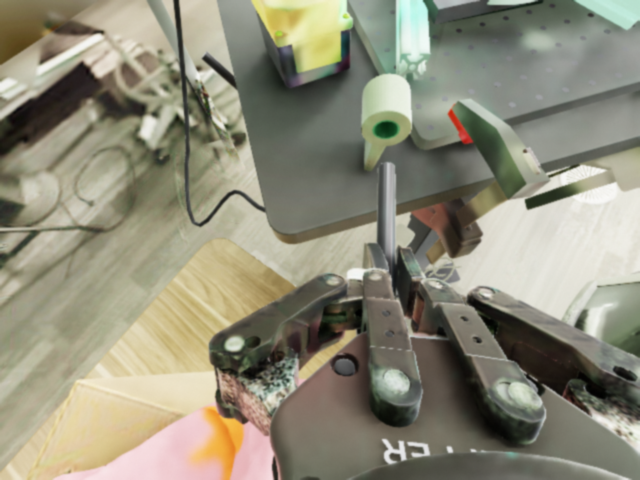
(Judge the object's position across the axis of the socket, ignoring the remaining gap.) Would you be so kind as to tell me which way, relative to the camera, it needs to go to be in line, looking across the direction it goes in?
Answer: Away from the camera
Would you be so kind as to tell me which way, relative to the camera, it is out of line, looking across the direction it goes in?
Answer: Toward the camera
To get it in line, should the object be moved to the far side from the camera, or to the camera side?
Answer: To the far side from the camera, 3.3 mm.
